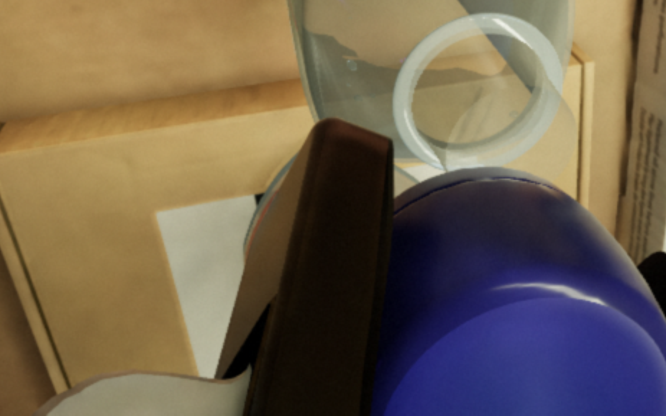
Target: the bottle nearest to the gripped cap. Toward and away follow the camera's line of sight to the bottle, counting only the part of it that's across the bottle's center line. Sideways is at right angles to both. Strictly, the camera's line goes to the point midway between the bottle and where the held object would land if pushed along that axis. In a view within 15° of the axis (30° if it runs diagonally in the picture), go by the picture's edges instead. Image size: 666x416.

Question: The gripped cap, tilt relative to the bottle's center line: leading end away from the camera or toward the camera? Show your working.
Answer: Leading end at (473, 290)
10 mm back along its center line: (495, 345)
If it were straight, that would be at (502, 359)
The difference has a component of 14.0 px toward the camera
At about 6.92 px/mm, that's 14.0 / 6.92 = 2.0 mm
Its tail end leans asin(2.0 / 10) = 12° that way, so its leading end points away from the camera
Answer: away
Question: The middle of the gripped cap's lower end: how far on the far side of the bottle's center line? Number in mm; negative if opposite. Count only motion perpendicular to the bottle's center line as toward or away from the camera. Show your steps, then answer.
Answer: Leading end at (473, 290), bottle at (512, 148)
Gap along the axis ≈ 36.3 mm
Pushed straight on, it lands at (406, 129)
Its miss has a component of 67.2 px toward the camera
Scale that way ≈ 5.16 px/mm
Offset = 67.2 / 5.16 = 13.0 mm
Answer: -13.0
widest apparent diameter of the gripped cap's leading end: 275 px
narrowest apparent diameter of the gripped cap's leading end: 234 px
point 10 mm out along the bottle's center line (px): (534, 181)
